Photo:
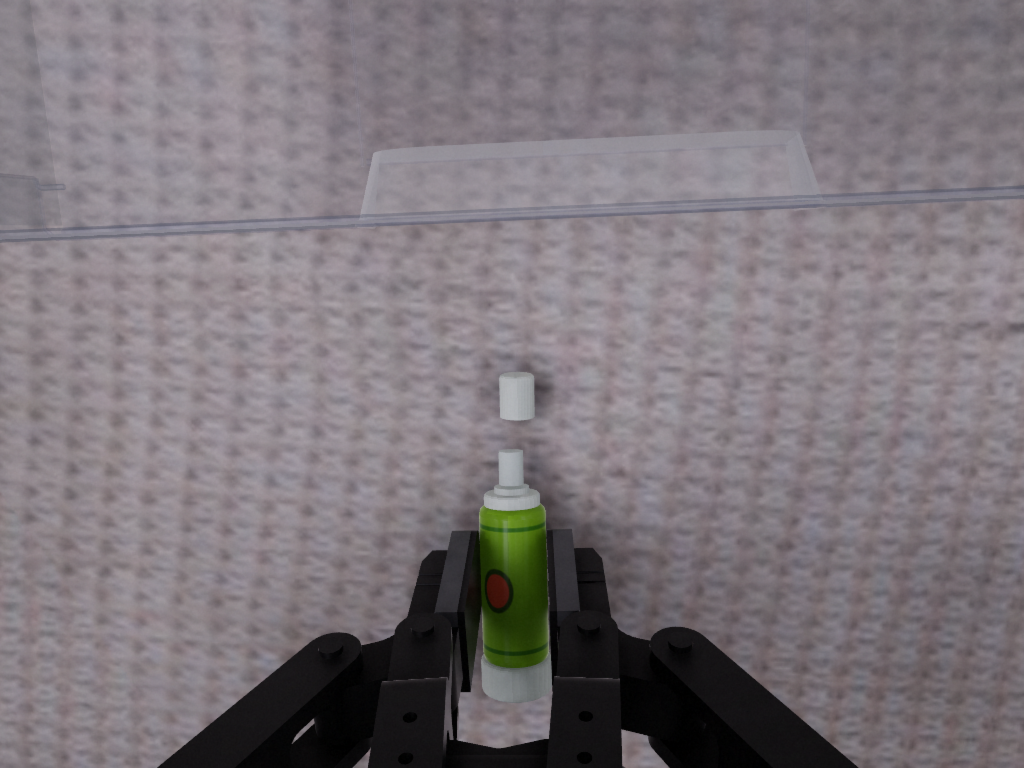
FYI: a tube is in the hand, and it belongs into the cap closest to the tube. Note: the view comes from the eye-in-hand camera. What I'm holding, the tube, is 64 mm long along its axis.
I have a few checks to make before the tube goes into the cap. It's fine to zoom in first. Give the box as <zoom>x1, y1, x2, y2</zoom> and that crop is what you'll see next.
<zoom>410, 390, 620, 600</zoom>
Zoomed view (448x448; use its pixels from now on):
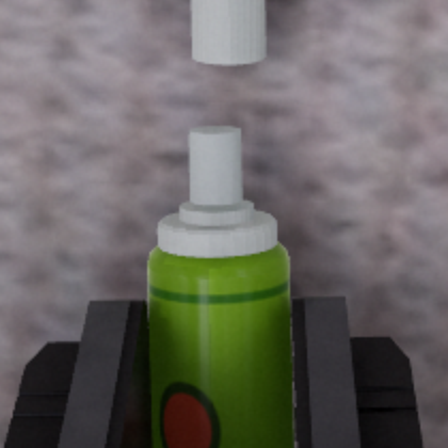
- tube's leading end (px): (214, 129)
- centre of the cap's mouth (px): (228, 56)
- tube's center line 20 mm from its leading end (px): (219, 290)
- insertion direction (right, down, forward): [-0.02, -0.98, -0.19]
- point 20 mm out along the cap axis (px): (231, 209)
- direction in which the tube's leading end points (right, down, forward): [-0.03, -1.00, -0.07]
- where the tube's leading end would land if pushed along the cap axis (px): (213, 65)
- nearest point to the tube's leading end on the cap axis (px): (229, 119)
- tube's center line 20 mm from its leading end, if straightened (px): (217, 284)
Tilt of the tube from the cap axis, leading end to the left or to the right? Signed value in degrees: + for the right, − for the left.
-1
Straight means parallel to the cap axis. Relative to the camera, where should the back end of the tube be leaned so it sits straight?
Away from the camera
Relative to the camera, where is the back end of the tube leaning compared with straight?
Toward the camera
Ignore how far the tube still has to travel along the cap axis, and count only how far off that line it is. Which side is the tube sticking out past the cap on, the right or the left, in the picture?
left
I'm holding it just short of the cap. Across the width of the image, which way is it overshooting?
To the left.
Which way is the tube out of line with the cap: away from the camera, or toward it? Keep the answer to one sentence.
It is out of line toward the camera.
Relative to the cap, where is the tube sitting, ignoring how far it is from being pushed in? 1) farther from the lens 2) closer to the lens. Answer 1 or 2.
2
